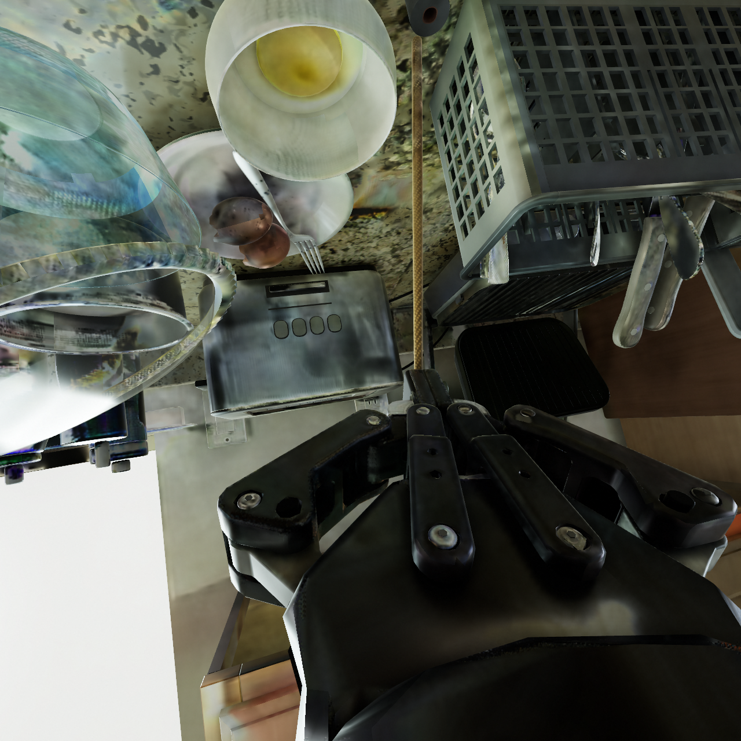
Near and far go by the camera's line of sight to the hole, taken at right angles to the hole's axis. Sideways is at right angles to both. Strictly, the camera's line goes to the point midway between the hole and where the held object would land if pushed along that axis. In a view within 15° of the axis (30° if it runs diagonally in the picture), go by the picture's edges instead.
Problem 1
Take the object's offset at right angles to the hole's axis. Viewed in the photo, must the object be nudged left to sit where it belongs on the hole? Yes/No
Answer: No
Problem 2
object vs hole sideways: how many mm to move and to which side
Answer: 9.0 mm, right
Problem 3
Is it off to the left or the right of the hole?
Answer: left
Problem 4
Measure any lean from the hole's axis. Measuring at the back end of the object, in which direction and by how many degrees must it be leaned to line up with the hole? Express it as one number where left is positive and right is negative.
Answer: -11°
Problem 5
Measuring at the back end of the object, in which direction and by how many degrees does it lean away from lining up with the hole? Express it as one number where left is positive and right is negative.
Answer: +11°
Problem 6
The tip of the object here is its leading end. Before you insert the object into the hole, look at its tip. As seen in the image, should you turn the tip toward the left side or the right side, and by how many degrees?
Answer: The left side, 11 degrees
